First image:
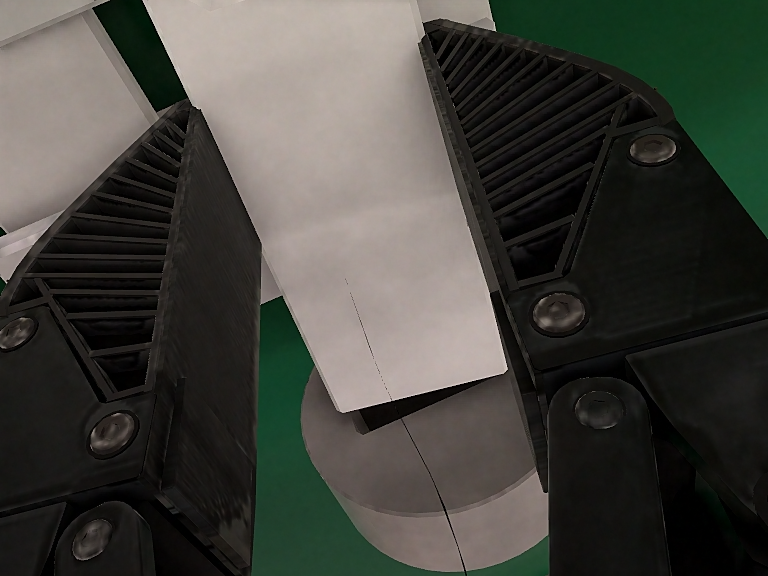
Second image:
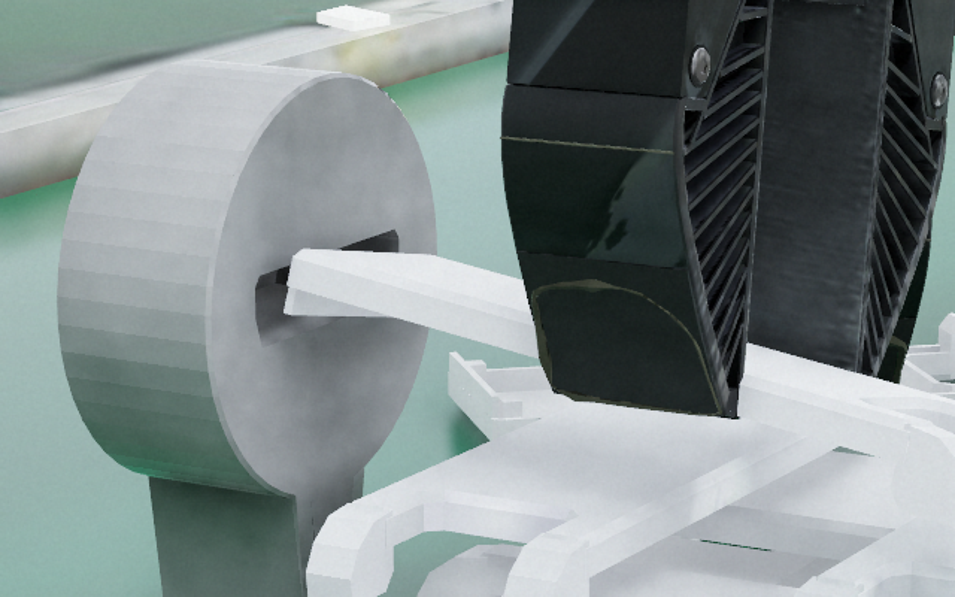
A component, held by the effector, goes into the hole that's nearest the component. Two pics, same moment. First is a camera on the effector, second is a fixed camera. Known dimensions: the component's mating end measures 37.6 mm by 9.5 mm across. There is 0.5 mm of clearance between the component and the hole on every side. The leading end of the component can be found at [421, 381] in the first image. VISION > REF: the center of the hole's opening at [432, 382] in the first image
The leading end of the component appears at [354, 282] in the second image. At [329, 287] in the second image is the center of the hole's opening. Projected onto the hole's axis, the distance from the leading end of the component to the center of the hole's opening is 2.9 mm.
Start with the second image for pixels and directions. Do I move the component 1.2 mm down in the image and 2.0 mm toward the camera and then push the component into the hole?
No. Tilt the component's back end 7 degrees up in the image, pivoting on its leading end. Roll it 12 degrees counterclockwise, as seen from its back end. Then make that move, and guide it straight in.
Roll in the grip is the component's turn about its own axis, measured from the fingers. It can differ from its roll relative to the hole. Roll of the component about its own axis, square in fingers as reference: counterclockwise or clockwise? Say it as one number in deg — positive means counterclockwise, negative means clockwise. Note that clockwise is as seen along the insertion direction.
-1
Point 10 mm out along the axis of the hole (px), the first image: [421, 354]
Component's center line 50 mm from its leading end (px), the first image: [350, 183]
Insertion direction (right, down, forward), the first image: [0.28, 0.68, 0.68]
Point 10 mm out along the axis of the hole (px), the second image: [388, 294]
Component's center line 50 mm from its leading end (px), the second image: [653, 367]
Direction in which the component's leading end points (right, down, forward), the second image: [-0.84, -0.24, 0.49]
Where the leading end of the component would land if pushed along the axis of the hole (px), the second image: [337, 279]
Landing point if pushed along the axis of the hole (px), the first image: [424, 389]
